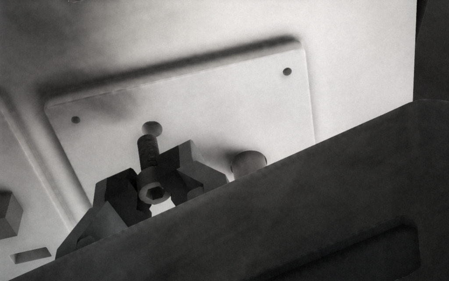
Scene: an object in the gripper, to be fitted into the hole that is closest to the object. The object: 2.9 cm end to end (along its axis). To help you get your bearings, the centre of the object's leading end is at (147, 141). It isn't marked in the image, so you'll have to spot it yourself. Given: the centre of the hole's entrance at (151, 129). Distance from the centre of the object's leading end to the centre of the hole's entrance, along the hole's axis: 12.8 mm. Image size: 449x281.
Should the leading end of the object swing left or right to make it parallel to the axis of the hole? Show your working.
Leading end at (147, 141)
20 mm back along its center line: (152, 176)
If it were straight, that would be at (147, 173)
The difference has a component of 5.4 px right
At about 2.65 px/mm, that's 5.4 / 2.65 = 2.0 mm
Its back end leans asin(2.0 / 20) = 6° that way, so its leading end points left
So: right

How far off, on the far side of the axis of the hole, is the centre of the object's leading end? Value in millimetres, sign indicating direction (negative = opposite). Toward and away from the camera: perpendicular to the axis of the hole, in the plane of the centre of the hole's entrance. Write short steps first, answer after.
Leading end at (147, 141), hole at (151, 129)
Gap along the axis ≈ 12.8 mm
Pushed straight in, it lands at (146, 122)
Its miss has a component of 7.0 px closer to the camera
Scale that way ≈ 1.87 px/mm
Offset = 7.0 / 1.87 = 3.7 mm
So: -3.7

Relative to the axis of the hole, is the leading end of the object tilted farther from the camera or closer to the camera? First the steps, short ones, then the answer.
If it were straight, the object would be seen about 38° from end-on
It's seen about 44° from end-on
Its back end leans 44 - 38 = 6° farther from the camera, so its leading end points closer to the camera
So: closer

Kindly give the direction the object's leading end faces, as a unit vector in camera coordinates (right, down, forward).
[-0.21, -0.68, 0.70]

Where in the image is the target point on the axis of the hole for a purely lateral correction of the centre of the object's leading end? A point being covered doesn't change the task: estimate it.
(152, 148)

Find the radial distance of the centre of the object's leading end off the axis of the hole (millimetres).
4.3 mm
